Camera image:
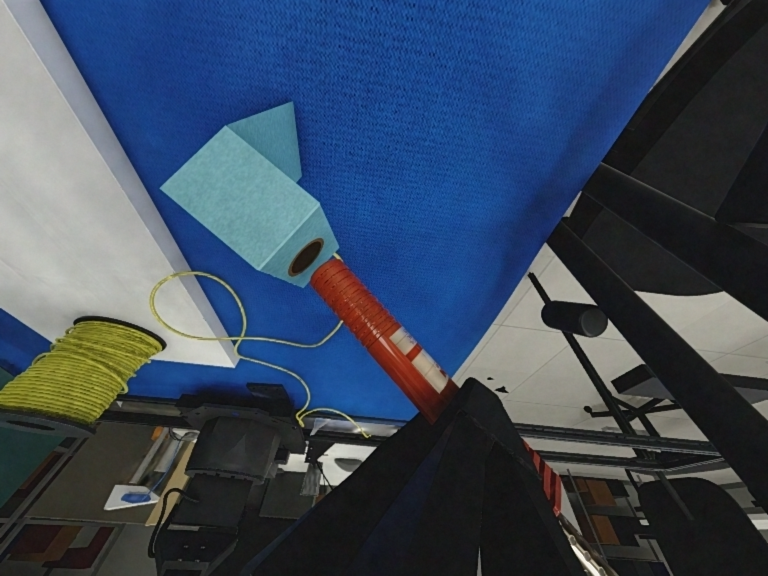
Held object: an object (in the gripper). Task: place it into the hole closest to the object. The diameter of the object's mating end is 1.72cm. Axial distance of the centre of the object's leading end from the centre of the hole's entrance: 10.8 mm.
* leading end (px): [325, 271]
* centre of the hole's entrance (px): [306, 257]
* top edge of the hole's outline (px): [320, 242]
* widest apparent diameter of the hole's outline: 41 px
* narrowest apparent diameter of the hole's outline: 14 px
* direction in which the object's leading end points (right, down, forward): [-0.67, -0.72, 0.18]
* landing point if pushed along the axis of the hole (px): [305, 255]
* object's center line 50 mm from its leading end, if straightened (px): [415, 346]
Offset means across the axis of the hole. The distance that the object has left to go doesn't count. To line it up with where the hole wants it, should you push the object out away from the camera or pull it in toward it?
Push out
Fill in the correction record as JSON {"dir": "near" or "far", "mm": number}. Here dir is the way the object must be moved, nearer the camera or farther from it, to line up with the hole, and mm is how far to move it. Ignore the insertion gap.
{"dir": "far", "mm": 2.4}
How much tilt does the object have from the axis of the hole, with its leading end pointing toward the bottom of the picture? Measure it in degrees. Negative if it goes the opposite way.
-8
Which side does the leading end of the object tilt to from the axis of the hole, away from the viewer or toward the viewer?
away
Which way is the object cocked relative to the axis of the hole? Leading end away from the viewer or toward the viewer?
away
